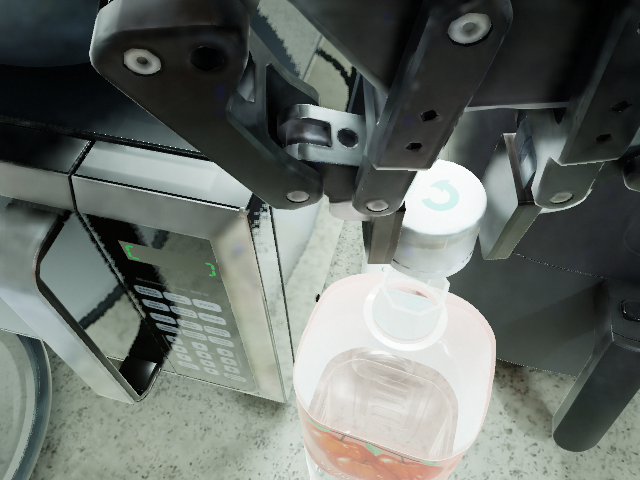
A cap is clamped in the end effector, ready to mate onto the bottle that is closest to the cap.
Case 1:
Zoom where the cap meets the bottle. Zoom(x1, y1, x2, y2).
zoom(310, 150, 510, 350)
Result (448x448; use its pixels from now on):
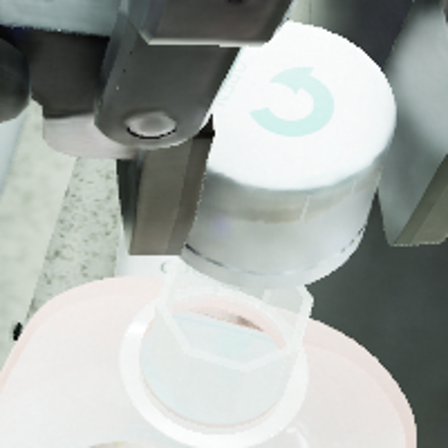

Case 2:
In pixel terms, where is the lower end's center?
(256, 201)

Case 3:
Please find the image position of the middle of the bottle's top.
(235, 302)

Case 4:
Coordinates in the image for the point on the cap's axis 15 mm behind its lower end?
(270, 137)

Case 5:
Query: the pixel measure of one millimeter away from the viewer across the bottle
5.3

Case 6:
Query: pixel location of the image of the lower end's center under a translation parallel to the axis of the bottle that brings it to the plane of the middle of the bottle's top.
(234, 293)

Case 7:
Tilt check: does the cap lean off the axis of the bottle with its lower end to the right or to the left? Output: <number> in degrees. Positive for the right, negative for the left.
1
